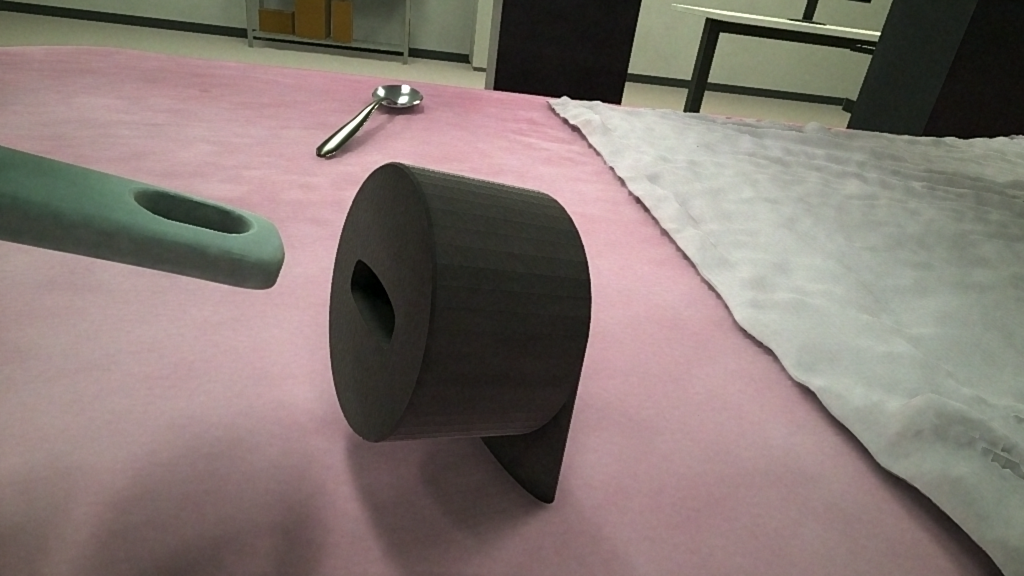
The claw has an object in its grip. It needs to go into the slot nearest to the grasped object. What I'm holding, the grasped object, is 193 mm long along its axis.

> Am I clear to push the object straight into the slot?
Not yet. Tilt the object's rear end 8° down in the image and 4° away from the camera, pivoting on its leading end. Shift the object 6.6 mm down in the image and 7.9 mm toward the camera. Then guide it straight in.

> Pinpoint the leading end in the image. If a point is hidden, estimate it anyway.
(277,253)

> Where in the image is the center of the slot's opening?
(371,300)

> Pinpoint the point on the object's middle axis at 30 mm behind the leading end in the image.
(68,203)

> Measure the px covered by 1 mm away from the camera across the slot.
2.1

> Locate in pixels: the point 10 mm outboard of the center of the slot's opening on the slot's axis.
(313,296)

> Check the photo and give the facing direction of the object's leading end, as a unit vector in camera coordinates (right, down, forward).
[0.77, 0.21, 0.60]

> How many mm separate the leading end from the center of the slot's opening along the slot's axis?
14.5 mm

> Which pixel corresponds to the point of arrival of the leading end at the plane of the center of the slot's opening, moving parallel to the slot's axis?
(359,262)
